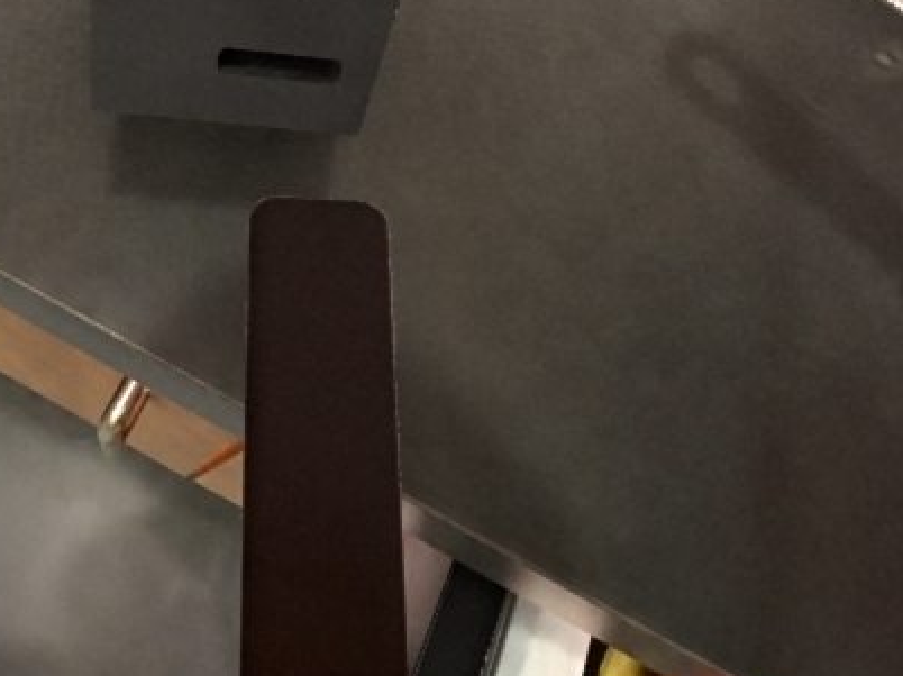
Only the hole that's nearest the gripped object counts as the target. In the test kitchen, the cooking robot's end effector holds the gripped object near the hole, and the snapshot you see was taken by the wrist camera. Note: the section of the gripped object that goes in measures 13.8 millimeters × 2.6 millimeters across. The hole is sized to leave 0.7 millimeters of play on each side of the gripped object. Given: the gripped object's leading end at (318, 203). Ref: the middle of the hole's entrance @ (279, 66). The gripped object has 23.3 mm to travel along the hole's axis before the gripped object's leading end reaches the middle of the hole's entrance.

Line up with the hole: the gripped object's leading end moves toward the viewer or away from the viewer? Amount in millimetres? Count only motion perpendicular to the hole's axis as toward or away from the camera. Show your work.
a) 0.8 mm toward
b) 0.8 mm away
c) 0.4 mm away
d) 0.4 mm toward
Leading end at (318, 203), hole at (279, 66)
Gap along the axis ≈ 23.3 mm
Pushed straight in, it lands at (305, 59)
Its miss has a component of 5.3 px toward the viewer
Scale that way ≈ 6.48 px/mm
Offset = 5.3 / 6.48 = 0.8 mm
Final answer: b
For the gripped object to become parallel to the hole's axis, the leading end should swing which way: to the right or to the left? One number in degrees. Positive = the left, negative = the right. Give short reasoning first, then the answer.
Leading end at (318, 203)
30 mm back along its center line: (322, 496)
If it were straight, that would be at (345, 499)
The difference has a component of 22.7 px to the left
At about 13.31 px/mm, that's 22.7 / 13.31 = 1.7 mm
Its tail end leans asin(1.7 / 30) = 3° that way, so its leading end points to the right
Final answer: 3
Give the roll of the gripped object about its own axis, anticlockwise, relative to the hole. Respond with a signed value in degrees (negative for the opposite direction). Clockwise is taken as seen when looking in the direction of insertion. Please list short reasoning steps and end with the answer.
Across its leading end, its midline runs from (254, 199) to (381, 206)
Matched to the hole, that would run from (255, 195) to (380, 211)
So it's rolled about 6° anticlockwise
Final answer: 6
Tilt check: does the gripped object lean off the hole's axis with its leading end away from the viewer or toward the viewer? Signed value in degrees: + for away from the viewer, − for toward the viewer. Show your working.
If it were straight, the gripped object would be seen about 48° from end-on
It's seen about 47° from end-on
Its tail end leans 48 - 47 = 1° toward the viewer, so its leading end points away from the viewer
Final answer: 1
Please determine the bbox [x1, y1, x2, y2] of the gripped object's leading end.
[254, 190, 383, 215]
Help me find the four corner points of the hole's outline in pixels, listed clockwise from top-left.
(219, 46), (344, 60), (337, 85), (215, 72)
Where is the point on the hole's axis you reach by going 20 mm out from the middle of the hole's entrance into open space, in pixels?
(286, 187)
